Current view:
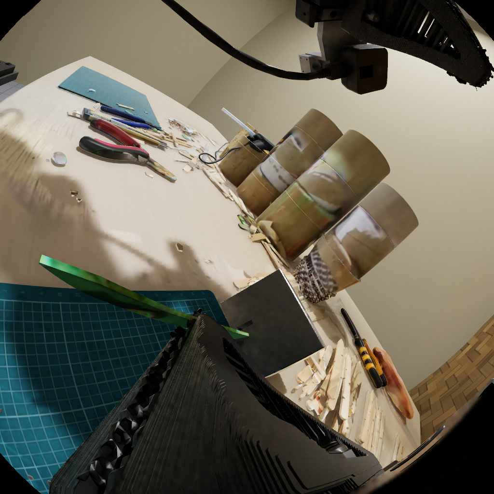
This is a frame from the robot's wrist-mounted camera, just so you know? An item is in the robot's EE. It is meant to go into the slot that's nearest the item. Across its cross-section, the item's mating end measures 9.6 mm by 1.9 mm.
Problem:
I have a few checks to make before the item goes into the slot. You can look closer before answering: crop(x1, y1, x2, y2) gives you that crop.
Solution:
crop(180, 290, 280, 390)
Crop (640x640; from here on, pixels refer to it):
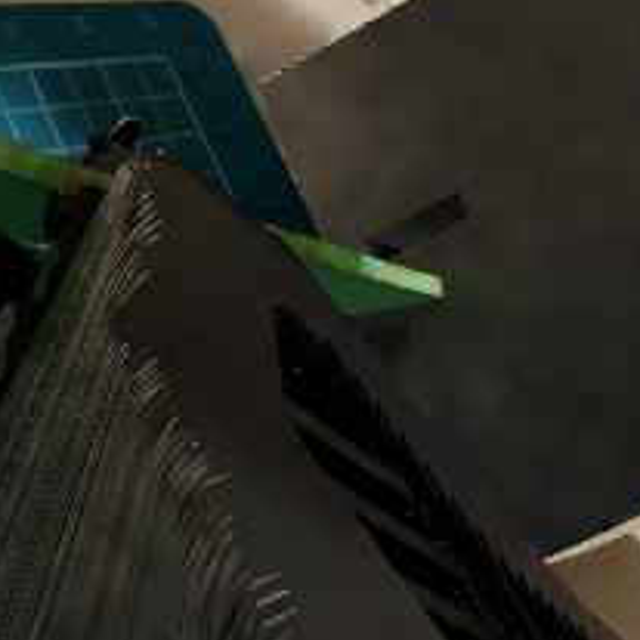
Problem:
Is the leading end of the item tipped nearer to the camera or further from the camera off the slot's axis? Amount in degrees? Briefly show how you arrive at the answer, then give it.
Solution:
If it were straight, the item would be seen about 23° from end-on
It's seen about 23° from end-on
Its rear end leans 23 - 23 = 0°
So: 0°
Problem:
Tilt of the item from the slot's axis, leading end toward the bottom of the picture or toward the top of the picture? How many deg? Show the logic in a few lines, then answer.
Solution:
Leading end at (398, 298)
50 mm back along its center line: (98, 217)
If it were straight, that would be at (89, 230)
The difference has a component of 15.3 px toward the top of the picture
At about 15.64 px/mm, that's 15.3 / 15.64 = 1.0 mm
Its rear end leans asin(1.0 / 50) = 1° that way, so its leading end points toward the bottom of the picture
So: 1° down
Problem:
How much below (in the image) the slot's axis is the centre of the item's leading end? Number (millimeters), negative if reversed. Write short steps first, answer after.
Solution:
Leading end at (398, 298), slot at (417, 228)
Gap along the axis ≈ 1.6 mm
Pushed straight in, it lands at (404, 299)
Its miss has a component of 72.3 px toward the bottom of the picture
Scale that way ≈ 10.41 px/mm
Offset = 72.3 / 10.41 = 6.9 mm
So: 6.9
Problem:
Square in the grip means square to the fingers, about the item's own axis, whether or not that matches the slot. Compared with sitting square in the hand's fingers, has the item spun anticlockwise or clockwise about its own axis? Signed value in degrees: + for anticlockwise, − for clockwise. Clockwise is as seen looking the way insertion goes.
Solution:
-24
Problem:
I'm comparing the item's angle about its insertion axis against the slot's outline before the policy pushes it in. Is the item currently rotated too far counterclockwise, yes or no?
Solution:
No.
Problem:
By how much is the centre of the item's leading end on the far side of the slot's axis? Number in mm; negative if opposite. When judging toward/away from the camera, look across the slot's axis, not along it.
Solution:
-0.6
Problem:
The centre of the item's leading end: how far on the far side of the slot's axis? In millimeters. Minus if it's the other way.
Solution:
-0.6
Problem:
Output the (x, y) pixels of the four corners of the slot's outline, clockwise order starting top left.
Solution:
(365, 239), (458, 190), (470, 215), (376, 264)
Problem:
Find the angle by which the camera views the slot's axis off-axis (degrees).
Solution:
23
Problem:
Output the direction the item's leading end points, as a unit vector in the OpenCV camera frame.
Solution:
[0.35, 0.45, 0.82]
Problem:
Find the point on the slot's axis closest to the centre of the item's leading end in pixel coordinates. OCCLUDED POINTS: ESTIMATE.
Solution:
(410, 226)
